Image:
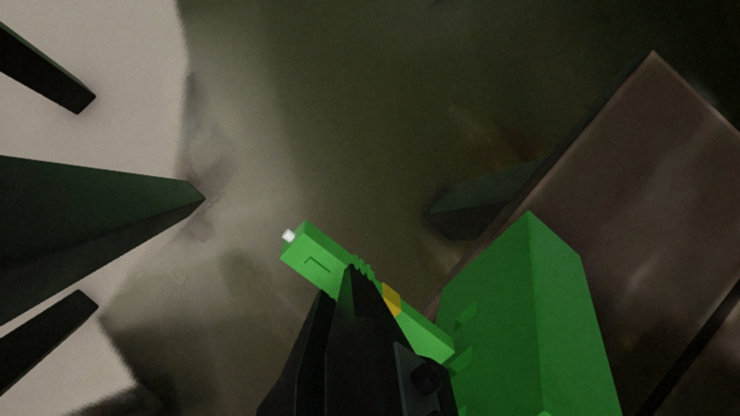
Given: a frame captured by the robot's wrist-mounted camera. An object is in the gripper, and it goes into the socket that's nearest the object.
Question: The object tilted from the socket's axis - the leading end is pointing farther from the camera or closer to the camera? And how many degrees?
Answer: 13° farther
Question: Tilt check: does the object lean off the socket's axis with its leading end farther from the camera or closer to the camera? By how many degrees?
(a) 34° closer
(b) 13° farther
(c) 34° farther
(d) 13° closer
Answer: b
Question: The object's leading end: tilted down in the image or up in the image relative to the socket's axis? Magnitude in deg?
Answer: 3° up
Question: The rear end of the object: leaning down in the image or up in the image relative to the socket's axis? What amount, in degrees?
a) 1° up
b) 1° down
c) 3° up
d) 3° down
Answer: d
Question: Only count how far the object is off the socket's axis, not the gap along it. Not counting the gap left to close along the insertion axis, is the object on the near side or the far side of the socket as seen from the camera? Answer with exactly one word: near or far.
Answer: far
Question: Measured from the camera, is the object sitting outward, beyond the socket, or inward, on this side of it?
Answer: Outward
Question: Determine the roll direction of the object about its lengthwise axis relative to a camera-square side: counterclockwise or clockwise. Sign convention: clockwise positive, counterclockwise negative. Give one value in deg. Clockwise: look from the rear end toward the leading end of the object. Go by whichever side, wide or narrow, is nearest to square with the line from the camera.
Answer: 26
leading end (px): [444, 353]
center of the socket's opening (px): [459, 363]
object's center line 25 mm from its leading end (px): [372, 298]
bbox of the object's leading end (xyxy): [433, 337, 456, 369]
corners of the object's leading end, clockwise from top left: [433, 354], [452, 337], [456, 352], [435, 369]
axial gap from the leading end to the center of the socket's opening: 3.9 mm
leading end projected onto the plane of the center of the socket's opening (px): [455, 363]
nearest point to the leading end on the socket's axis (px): [447, 353]
